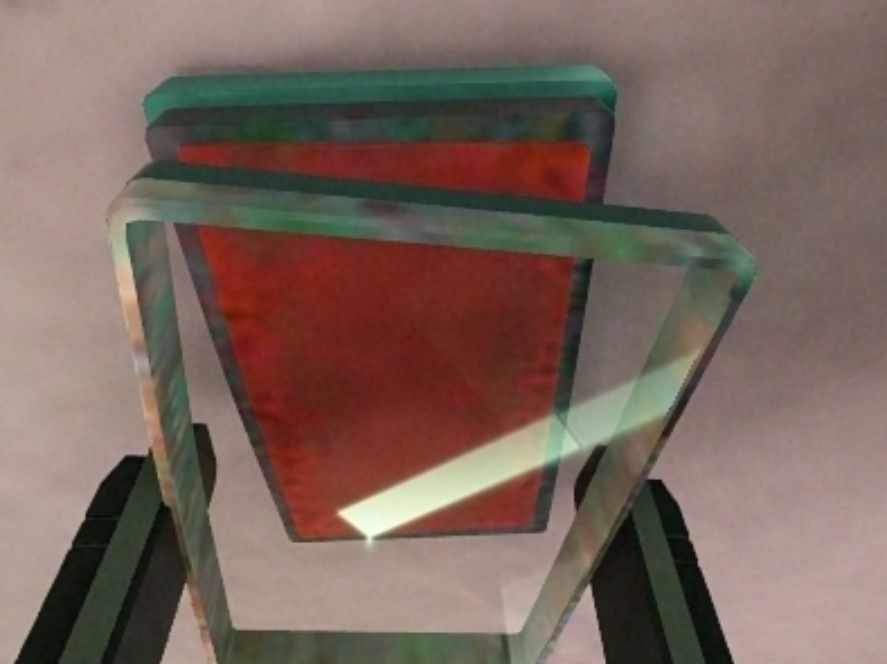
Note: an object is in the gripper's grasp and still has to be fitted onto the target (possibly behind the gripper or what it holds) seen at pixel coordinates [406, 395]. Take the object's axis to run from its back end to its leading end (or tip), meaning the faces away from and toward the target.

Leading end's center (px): [402, 488]
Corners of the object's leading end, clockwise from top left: [123, 155], [731, 216], [527, 636], [220, 637]
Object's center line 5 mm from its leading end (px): [401, 513]
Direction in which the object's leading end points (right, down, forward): [-0.06, -0.54, 0.84]
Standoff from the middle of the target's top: 17 mm
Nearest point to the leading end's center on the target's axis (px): [404, 469]
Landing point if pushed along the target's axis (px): [404, 414]
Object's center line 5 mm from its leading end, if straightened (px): [401, 513]
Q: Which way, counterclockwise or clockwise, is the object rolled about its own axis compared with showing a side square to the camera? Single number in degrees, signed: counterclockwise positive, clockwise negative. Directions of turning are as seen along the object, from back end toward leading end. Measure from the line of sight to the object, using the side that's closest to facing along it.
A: -4.3
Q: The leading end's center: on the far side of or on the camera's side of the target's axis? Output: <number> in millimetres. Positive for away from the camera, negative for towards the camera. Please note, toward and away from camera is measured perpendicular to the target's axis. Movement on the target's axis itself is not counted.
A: 6
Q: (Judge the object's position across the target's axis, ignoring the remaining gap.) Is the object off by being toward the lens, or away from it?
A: Away from the lens, 6 mm.
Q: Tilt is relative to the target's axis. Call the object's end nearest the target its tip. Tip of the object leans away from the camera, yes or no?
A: Yes
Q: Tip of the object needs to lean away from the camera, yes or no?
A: No
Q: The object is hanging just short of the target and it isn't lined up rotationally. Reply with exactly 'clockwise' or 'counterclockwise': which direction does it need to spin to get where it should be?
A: counterclockwise
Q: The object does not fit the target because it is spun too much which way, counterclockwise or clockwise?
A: clockwise
